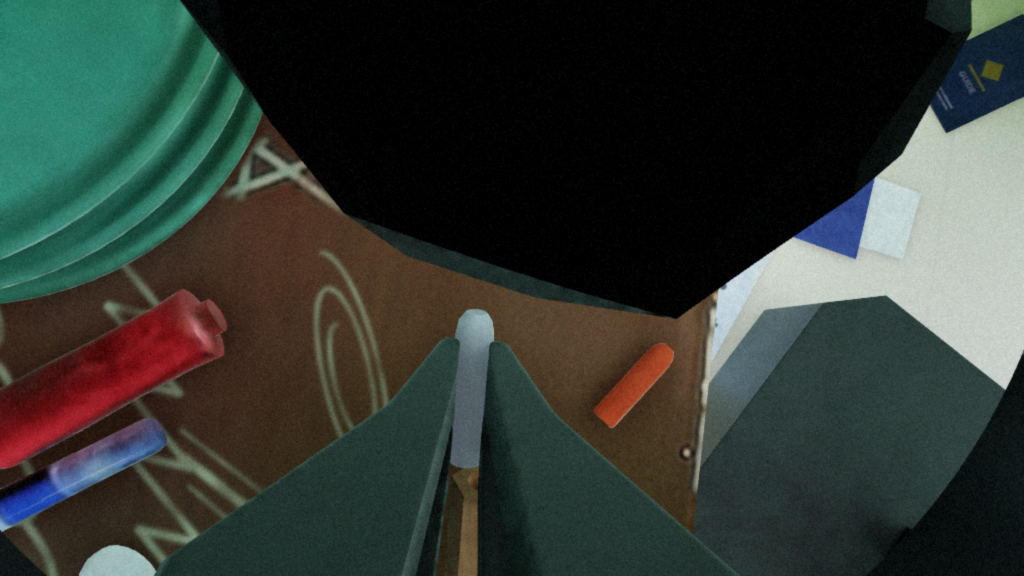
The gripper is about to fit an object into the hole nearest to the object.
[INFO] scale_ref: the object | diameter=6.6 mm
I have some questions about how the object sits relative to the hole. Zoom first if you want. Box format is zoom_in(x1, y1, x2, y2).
zoom_in(320, 296, 600, 576)
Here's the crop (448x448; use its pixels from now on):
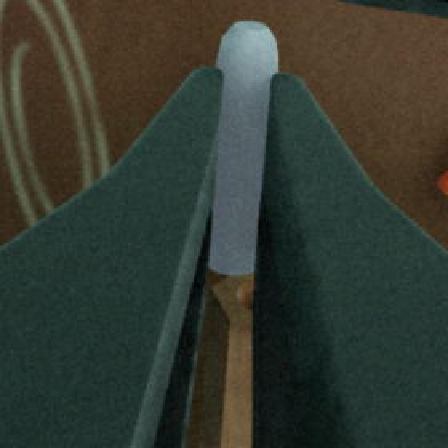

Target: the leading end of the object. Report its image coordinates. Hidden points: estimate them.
(232, 263)

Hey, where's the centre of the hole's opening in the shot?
(268, 295)

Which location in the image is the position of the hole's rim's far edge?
(269, 277)

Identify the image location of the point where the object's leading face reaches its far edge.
(233, 250)

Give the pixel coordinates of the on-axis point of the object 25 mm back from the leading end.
(248, 52)

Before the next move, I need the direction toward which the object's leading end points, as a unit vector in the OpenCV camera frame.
[-0.08, 0.97, 0.24]

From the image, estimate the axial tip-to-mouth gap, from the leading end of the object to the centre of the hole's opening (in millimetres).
8.3 mm

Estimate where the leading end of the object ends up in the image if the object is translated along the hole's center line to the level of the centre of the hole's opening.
(227, 324)

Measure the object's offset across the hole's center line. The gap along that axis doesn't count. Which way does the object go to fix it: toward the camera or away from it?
Away from the camera, 6.1 mm.

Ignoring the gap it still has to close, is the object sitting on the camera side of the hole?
Yes

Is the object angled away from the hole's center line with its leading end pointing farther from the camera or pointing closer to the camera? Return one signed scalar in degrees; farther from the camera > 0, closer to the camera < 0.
-7

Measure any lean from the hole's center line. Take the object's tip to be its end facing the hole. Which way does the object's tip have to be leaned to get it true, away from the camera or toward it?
Away

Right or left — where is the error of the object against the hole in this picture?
Left
